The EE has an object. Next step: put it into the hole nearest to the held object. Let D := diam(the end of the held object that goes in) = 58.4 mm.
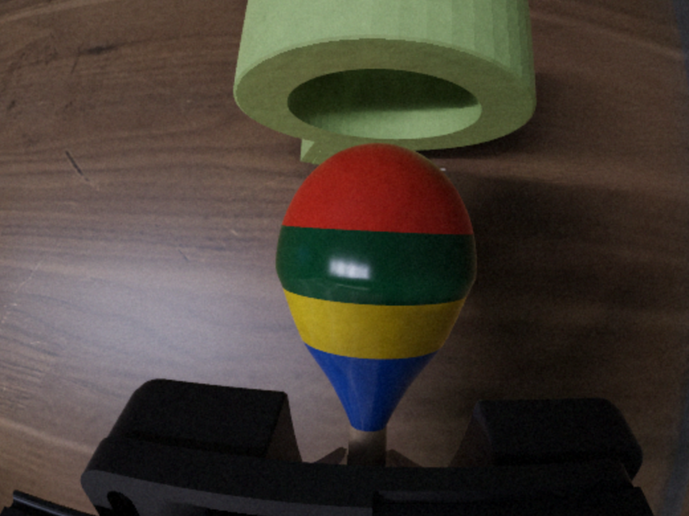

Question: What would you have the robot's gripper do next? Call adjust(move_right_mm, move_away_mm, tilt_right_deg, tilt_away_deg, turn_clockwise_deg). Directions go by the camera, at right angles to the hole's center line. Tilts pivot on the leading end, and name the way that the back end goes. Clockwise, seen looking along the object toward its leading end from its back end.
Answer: adjust(0.1, 9.5, 0, -7, 0)
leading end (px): [382, 144]
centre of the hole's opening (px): [384, 110]
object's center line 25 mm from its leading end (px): [377, 227]
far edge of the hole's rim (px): [382, 138]
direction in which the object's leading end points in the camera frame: [0.05, -0.99, -0.12]
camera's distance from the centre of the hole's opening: 14.9 cm
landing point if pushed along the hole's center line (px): [384, 99]
